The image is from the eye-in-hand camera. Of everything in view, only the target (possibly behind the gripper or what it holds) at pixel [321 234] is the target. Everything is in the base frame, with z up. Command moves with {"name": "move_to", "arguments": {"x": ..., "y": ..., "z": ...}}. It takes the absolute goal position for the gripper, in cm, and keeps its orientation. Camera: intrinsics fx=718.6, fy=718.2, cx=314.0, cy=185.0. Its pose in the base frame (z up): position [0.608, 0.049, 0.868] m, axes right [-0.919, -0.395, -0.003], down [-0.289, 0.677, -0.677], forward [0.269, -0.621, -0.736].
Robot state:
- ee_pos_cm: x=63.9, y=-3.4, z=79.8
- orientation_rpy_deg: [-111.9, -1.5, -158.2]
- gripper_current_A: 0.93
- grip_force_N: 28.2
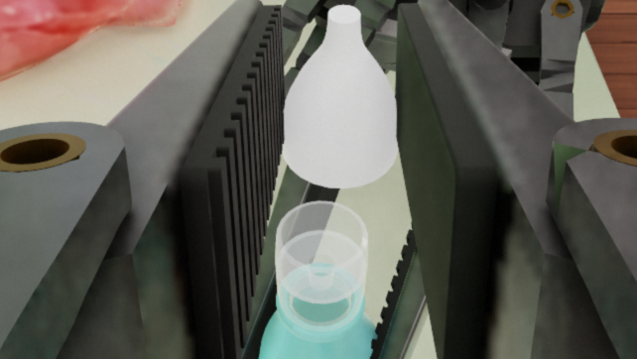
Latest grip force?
28.2 N

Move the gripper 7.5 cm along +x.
{"name": "move_to", "arguments": {"x": 71.4, "y": -3.4, "z": 79.8}}
